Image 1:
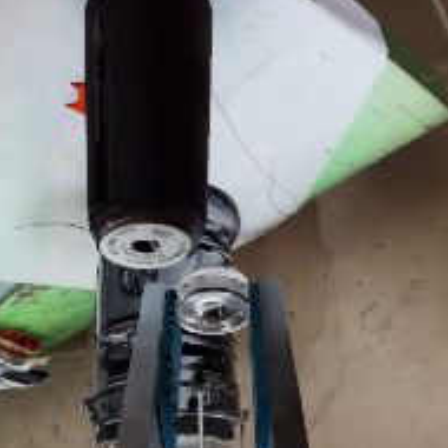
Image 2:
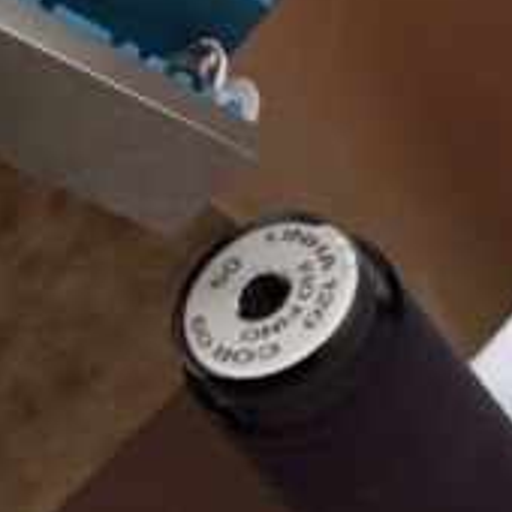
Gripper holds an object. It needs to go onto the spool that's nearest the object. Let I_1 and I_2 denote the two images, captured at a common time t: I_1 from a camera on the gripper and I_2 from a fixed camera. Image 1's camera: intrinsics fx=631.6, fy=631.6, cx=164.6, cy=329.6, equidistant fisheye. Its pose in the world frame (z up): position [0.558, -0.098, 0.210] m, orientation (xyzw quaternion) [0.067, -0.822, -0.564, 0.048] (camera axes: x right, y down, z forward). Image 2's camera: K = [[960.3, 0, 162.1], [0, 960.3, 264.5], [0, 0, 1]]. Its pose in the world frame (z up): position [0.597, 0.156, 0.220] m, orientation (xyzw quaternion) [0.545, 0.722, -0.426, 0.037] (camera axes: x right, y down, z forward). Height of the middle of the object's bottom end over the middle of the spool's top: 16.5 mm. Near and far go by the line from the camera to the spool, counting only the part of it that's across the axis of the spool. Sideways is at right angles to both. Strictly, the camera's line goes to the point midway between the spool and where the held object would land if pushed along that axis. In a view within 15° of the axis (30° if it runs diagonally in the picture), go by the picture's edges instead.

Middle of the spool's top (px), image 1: (147, 245)
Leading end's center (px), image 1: (212, 286)
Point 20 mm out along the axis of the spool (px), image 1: (146, 305)
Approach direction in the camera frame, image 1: [0.00, -0.93, 0.36]
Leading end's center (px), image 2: (207, 135)
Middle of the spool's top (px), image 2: (261, 293)
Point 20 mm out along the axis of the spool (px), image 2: (196, 213)
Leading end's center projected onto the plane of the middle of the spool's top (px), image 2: (256, 201)
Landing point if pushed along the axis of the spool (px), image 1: (210, 236)
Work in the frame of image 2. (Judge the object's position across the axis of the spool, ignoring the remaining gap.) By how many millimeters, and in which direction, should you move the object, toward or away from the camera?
18 mm toward the camera
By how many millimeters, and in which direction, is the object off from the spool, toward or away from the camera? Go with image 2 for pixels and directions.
18 mm away from the camera
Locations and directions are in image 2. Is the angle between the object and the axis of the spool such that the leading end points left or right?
Right
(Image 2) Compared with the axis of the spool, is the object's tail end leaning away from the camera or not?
Yes
